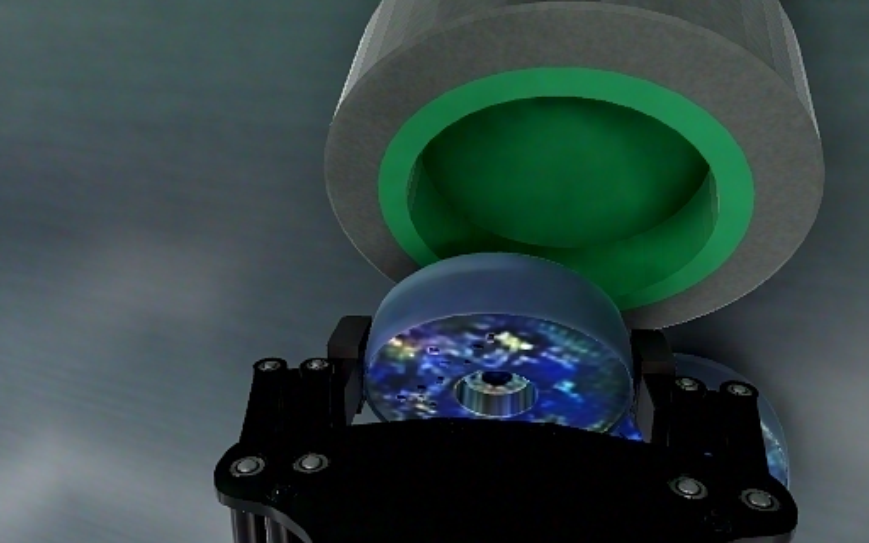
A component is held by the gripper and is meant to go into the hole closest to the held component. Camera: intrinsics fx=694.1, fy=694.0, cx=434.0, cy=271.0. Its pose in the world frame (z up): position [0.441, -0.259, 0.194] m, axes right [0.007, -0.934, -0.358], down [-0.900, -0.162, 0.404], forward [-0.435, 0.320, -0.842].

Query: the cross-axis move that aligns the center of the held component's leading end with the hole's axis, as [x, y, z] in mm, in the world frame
[31.9, -15.2, 14.8]
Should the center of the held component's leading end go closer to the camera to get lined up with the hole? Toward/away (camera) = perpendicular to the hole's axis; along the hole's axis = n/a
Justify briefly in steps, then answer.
Leading end at [497, 331], hole at [555, 216]
Gap along the axis ≈ 9.3 mm
Pushed straight in, it lands at [501, 301]
Its miss has a component of 89.6 px farther from the camera
Scale that way ≈ 2.44 px/mm
Offset = 89.6 / 2.44 = 36.7 mm
=> yes
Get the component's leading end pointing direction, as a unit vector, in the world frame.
[0.37, 0.26, -0.89]
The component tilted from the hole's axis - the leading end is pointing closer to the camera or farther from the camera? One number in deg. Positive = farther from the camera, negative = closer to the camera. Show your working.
Leading end at [497, 331]
20 mm back along its center line: [495, 397]
If it were straight, that would be at [488, 401]
The difference has a component of 4.5 px closer to the camera
At about 1.8 px/mm, that's 4.5 / 1.8 = 2.5 mm
Its back end leans asin(2.5 / 20) = 7° that way, so its leading end points farther from the camera
=> 7
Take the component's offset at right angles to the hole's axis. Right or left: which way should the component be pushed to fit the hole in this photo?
It should be pushed to the right.
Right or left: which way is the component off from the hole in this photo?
It's off to the left.
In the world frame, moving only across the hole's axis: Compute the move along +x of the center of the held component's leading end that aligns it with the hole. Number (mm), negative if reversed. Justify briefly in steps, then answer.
Move right ≈ 10.8 mm, along [-0.03, -0.98, -0.20]
Move farther from the camera ≈ -36.7 mm, along [-0.88, 0.12, -0.46]
x: 10.8 × -0.03 + -36.7 × -0.88 = 32.0 mm
=> 32.0
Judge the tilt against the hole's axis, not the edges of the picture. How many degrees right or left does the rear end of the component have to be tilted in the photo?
5° left.
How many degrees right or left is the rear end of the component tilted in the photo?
5° right.
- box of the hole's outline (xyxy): [406, 96, 718, 300]
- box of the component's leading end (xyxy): [380, 248, 618, 395]
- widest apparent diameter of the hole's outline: 312 px
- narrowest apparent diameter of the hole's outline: 204 px
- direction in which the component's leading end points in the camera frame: [0.08, -0.73, 0.68]
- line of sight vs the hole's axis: 49°
